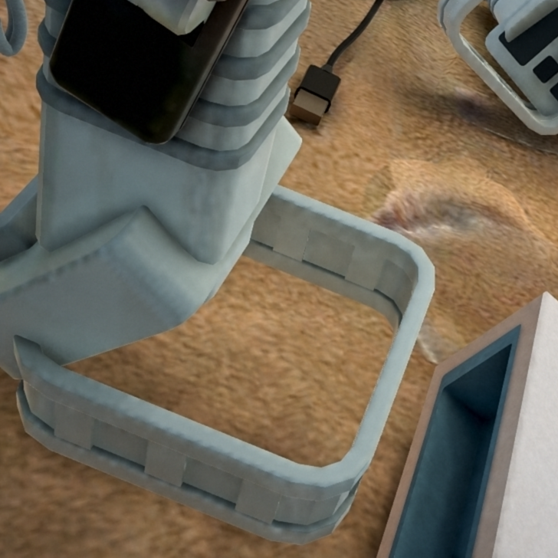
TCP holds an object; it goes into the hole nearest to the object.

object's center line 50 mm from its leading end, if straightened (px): (221, 255)
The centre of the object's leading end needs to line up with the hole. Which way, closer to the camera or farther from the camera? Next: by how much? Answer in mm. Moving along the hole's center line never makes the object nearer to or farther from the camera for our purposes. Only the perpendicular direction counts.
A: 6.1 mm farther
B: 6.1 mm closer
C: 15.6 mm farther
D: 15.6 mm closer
B
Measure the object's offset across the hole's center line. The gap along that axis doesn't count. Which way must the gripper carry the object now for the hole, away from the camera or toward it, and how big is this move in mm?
Toward the camera, 6.1 mm.
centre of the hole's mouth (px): (447, 479)
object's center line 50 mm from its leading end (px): (190, 313)
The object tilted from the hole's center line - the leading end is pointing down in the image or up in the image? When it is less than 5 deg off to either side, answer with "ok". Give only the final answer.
up
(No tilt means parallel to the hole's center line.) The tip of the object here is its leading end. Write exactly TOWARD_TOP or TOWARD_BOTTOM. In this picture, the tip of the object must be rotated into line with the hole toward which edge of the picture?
TOWARD_BOTTOM
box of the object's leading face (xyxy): [339, 271, 441, 535]
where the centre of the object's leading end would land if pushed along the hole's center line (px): (457, 447)
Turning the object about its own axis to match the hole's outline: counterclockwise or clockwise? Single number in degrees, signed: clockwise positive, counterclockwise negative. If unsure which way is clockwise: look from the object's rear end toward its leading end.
-6
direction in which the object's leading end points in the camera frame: [0.93, 0.37, -0.02]
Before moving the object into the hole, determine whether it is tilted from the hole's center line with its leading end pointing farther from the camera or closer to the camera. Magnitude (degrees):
closer, 18 deg
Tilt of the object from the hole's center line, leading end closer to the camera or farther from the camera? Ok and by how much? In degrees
closer, 18 deg
